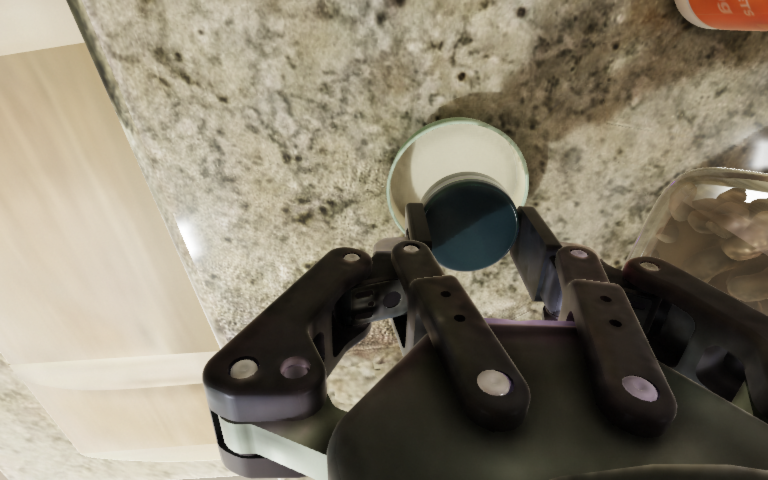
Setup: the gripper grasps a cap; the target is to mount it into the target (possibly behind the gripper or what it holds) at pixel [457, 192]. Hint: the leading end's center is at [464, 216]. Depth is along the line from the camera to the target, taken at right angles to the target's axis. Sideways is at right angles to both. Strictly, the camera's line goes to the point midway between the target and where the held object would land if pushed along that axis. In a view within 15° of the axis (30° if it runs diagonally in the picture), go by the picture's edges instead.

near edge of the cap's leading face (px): [449, 174]
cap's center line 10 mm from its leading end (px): [467, 226]
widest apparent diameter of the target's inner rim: 138 px
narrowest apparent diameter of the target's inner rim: 124 px
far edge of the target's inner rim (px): [475, 247]
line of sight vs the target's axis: 23°
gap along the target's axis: 0.0399 m
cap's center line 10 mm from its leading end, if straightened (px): [467, 227]
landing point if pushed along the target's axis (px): [453, 183]
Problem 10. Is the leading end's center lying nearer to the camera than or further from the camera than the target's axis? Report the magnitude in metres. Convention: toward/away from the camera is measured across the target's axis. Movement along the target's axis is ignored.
0.0055 m nearer
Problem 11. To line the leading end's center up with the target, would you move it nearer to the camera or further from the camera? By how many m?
0.0055 m further
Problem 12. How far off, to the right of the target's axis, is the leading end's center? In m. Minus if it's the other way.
-0.0004
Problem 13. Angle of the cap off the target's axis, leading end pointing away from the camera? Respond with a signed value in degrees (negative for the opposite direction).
1
